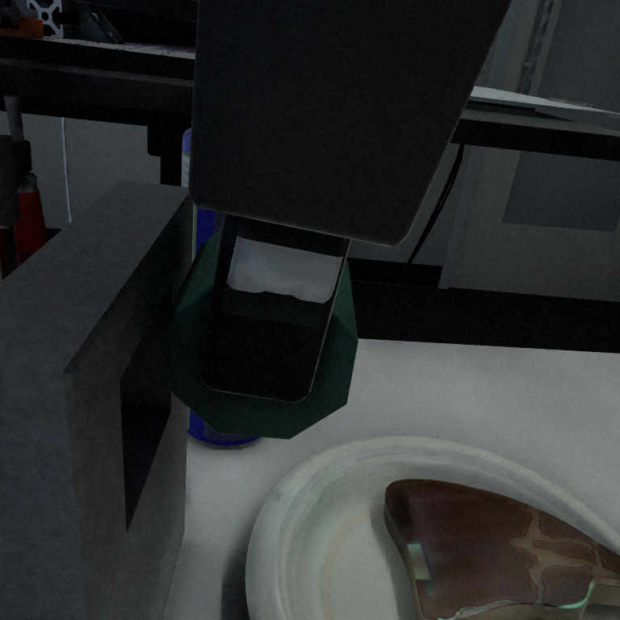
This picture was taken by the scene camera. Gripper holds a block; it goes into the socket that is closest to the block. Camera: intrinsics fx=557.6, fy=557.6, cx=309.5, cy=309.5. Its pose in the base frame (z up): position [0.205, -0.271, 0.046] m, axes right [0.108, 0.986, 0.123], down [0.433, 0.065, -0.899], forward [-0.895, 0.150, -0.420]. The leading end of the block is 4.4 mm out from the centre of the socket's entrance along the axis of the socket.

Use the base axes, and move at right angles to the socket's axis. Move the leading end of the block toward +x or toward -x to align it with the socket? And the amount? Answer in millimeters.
+x, 13 mm
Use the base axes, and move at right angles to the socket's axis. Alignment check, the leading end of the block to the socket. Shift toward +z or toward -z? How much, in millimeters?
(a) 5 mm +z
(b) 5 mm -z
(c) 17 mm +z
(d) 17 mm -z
d
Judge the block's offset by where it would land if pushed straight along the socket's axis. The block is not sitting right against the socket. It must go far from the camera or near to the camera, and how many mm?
Near to the camera, by 2 mm.
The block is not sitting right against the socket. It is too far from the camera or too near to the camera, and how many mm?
Too far from the camera, by 2 mm.
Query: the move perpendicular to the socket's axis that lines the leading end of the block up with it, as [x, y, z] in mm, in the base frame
[12.7, -1.4, -17.0]
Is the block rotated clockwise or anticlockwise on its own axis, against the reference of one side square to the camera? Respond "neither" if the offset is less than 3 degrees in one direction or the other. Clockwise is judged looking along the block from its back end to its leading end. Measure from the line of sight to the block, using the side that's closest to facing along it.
anticlockwise
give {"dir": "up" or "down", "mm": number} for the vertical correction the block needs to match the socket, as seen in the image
{"dir": "down", "mm": 21}
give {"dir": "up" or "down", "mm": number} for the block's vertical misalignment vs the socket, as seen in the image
{"dir": "up", "mm": 21}
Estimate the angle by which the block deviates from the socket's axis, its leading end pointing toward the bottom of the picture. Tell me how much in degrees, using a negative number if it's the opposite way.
+1
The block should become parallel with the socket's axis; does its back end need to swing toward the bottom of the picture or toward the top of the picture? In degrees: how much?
down, 1 degree
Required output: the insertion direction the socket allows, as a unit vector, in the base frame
[-0.11, -0.99, 0.00]
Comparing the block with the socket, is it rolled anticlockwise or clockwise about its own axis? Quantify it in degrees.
anticlockwise, 1 degree
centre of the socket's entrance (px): (150, 399)
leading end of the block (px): (184, 309)
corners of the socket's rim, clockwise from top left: (172, 281), (170, 411), (126, 534), (119, 380)
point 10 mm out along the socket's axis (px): (195, 403)
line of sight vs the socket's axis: 78 degrees
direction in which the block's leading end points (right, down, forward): [-0.99, -0.10, -0.05]
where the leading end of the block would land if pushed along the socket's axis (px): (165, 306)
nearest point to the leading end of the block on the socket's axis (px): (170, 401)
